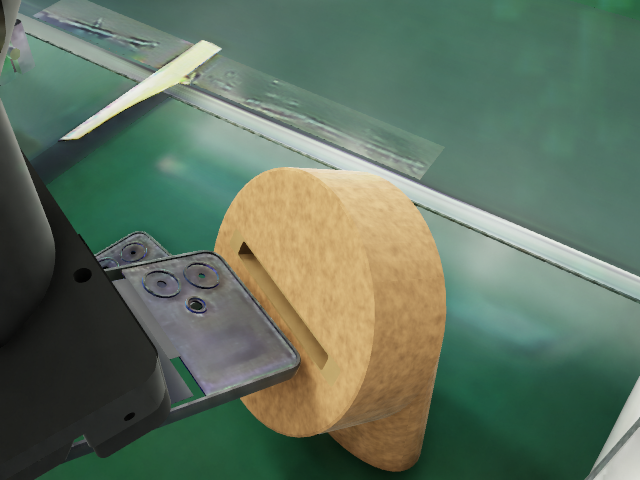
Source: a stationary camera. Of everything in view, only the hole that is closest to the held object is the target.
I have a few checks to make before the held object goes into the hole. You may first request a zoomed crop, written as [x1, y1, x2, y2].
[80, 190, 360, 470]
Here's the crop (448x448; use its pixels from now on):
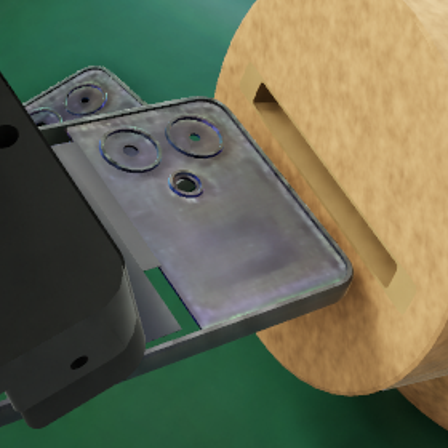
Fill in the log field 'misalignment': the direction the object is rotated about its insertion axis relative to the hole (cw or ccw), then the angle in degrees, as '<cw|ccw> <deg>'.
cw 3
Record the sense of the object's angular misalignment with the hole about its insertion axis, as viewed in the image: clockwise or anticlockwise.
clockwise
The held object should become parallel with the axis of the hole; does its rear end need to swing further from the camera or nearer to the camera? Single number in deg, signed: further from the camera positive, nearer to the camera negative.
0
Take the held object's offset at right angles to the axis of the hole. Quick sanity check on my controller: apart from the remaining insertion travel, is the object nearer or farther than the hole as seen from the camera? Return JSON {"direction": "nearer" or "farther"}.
{"direction": "farther"}
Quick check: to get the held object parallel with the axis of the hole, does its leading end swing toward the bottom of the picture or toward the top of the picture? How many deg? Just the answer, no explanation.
Down, 9°
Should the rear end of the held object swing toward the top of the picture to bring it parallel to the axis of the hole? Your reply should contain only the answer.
Yes
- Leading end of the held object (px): x=284, y=187
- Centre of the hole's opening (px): x=319, y=178
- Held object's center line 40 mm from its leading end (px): x=161, y=222
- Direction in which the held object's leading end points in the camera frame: [0.74, -0.17, 0.65]
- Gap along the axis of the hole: 6.0 mm
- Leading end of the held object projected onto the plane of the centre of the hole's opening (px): x=301, y=185
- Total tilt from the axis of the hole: 9°
